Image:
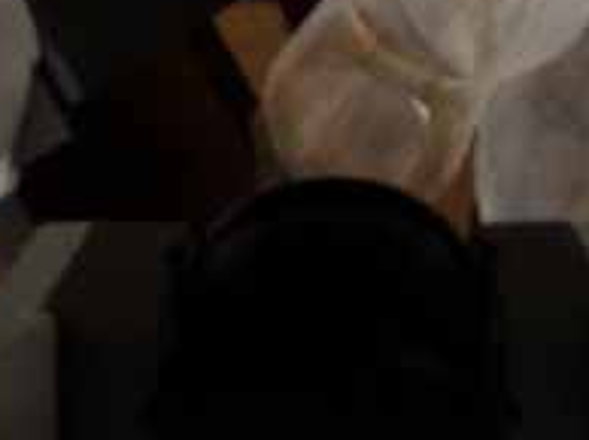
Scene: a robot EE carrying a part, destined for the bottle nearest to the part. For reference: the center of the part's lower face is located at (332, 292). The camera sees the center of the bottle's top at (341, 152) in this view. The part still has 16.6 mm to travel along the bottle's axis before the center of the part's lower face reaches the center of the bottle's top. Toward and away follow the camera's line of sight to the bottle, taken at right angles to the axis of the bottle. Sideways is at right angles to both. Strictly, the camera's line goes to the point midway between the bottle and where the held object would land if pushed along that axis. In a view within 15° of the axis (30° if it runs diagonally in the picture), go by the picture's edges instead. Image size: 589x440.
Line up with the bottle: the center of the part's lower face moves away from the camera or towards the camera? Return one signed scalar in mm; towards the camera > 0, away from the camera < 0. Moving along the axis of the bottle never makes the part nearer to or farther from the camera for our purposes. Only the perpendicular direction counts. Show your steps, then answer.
Leading end at (332, 292), bottle at (341, 152)
Gap along the axis ≈ 16.6 mm
Pushed straight on, it lands at (367, 213)
Its miss has a component of 39.6 px away from the camera
Scale that way ≈ 7.49 px/mm
Offset = 39.6 / 7.49 = 5.3 mm
So: 5.3
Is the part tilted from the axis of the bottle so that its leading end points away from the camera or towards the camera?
towards
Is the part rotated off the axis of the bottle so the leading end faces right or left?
left
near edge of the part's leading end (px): (396, 184)
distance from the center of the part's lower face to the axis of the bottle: 8.1 mm
